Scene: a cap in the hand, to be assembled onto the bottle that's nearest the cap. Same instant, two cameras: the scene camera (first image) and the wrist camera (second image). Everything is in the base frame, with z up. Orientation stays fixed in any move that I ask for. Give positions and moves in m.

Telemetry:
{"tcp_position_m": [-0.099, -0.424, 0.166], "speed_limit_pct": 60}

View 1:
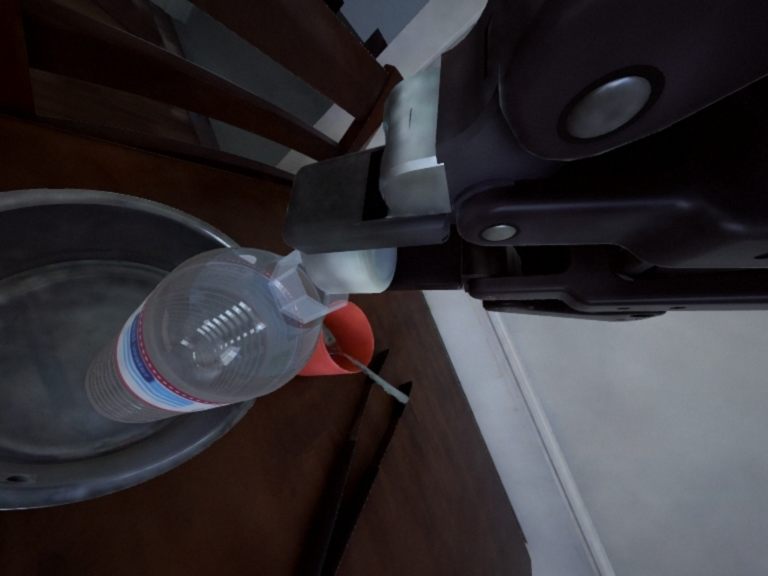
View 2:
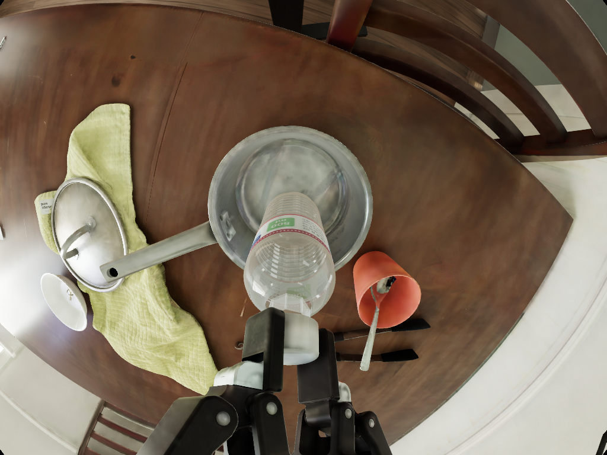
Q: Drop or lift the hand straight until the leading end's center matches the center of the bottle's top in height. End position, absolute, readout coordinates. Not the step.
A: [-0.099, -0.424, 0.157]
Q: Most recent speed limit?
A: 60%
